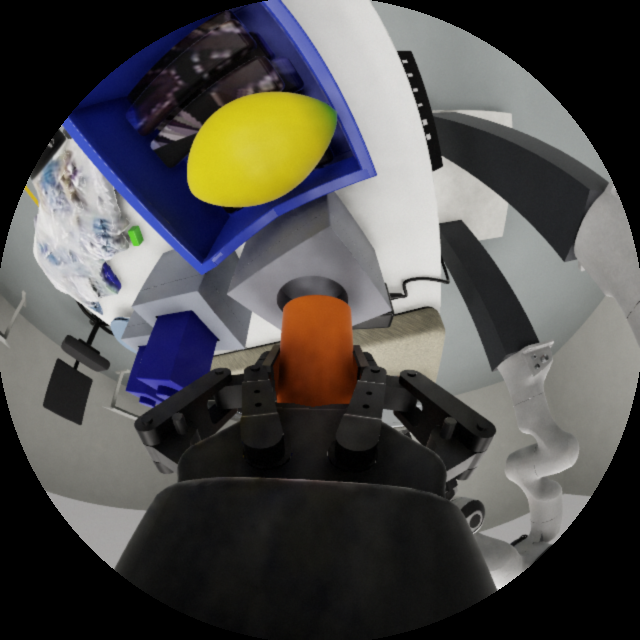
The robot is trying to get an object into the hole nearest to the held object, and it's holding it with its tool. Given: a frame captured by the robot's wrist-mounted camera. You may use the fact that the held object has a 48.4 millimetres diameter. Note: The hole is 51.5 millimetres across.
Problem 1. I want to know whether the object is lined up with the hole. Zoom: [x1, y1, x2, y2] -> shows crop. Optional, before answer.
[210, 260, 410, 460]
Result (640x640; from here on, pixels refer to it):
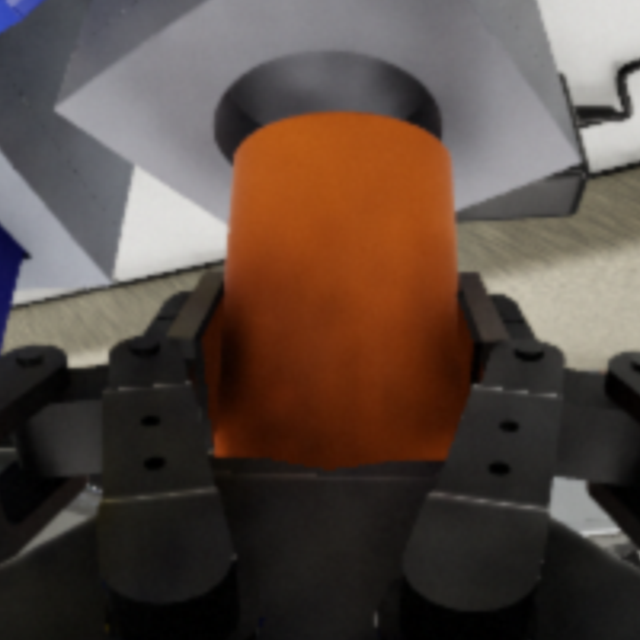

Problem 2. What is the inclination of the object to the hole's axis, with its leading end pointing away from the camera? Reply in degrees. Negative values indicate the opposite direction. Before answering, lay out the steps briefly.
If it were straight, the object would be seen about 52° from end-on
It's seen about 63° from end-on
Its rear end leans 63 - 52 = 11° further from the camera, so its leading end points nearer to the camera
=> -11

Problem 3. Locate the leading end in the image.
(342, 166)

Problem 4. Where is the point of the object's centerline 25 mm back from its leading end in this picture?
(341, 273)

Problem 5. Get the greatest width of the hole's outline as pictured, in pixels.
228

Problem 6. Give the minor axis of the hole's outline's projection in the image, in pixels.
148

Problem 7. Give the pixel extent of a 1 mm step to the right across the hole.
4.3

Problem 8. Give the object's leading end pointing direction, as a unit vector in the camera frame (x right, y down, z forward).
[0.01, -0.91, 0.42]

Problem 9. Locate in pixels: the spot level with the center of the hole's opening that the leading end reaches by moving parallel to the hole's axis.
(342, 135)
